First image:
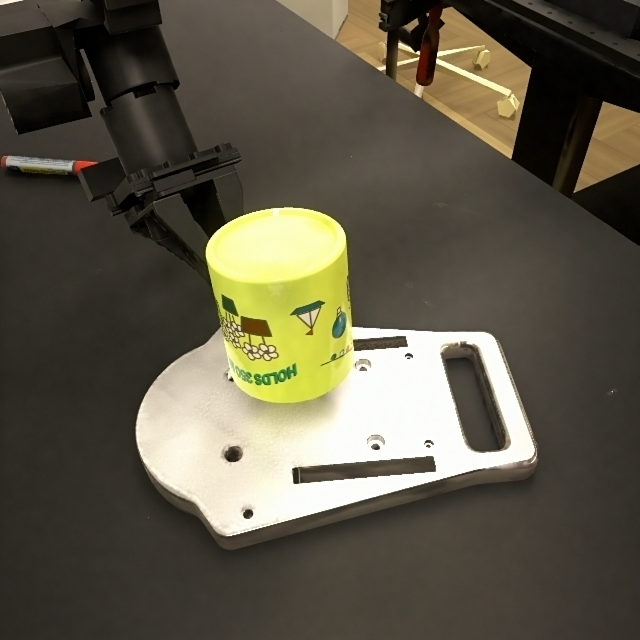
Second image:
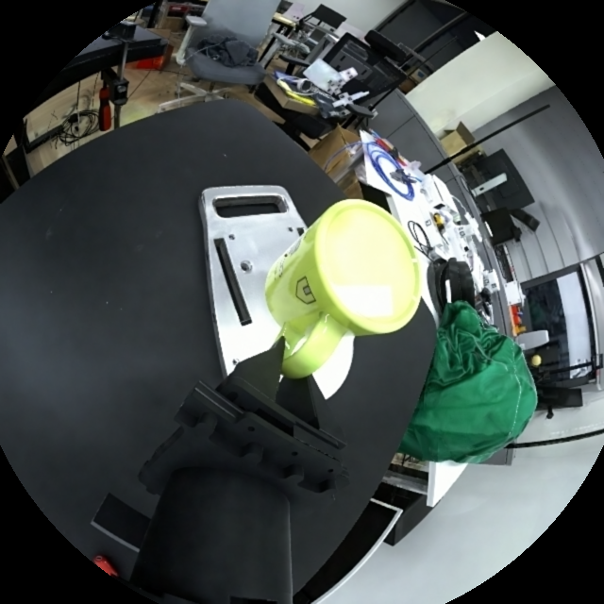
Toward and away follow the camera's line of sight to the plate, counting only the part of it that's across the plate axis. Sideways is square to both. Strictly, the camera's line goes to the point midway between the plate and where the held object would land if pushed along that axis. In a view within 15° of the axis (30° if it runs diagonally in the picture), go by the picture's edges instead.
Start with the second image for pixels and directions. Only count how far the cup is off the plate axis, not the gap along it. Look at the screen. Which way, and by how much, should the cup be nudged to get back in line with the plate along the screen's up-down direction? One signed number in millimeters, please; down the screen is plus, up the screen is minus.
-21.6 mm
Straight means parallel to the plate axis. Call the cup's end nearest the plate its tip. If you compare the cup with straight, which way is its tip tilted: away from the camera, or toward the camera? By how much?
Away from the camera, 9 degrees
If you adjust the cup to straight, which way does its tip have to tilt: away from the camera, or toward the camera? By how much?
Toward the camera, 9 degrees
